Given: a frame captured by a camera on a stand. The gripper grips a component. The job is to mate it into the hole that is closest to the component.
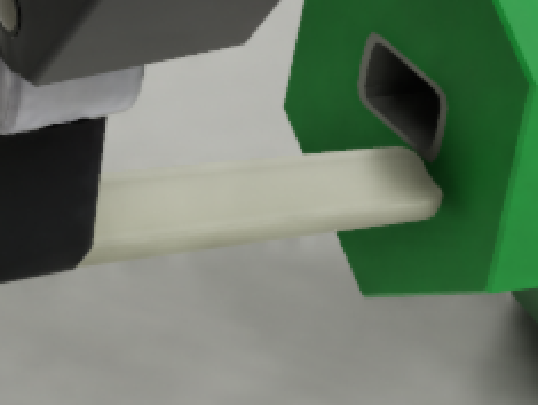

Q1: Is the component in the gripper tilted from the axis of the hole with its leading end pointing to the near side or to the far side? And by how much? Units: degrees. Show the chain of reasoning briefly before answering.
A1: If it were straight, the component would be seen about 57° from end-on
It's seen about 58° from end-on
Its rear end leans 58 - 57 = 1° to the far side, so its leading end points to the near side
Answer: near side, 1°

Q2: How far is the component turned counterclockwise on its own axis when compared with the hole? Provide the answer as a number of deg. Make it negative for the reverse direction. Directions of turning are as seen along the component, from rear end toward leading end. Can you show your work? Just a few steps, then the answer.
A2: Across its leading end, its midline runs from [410, 153] to [445, 209]
Matched to the hole, that would run from [408, 162] to [448, 200]
So it's rolled about 16° clockwise
Answer: -16

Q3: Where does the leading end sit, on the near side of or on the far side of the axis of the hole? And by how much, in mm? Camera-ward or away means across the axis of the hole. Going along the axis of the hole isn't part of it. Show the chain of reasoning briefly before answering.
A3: Leading end at [428, 181], hole at [402, 96]
Gap along the axis ≈ 0.6 mm
Pushed straight in, it lands at [432, 180]
Its miss has a component of 20.5 px to the near side
Scale that way ≈ 4.49 px/mm
Offset = 20.5 / 4.49 = 4.6 mm
Answer: near side, 4.6 mm

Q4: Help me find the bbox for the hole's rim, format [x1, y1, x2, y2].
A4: [365, 43, 439, 150]

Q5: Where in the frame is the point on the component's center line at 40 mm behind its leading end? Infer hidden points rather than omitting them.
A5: [137, 213]

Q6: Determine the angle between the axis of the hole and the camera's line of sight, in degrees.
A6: 57°

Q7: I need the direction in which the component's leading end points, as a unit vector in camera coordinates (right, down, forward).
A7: [0.83, -0.08, 0.55]

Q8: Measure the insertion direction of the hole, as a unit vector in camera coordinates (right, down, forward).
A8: [0.81, -0.09, 0.57]
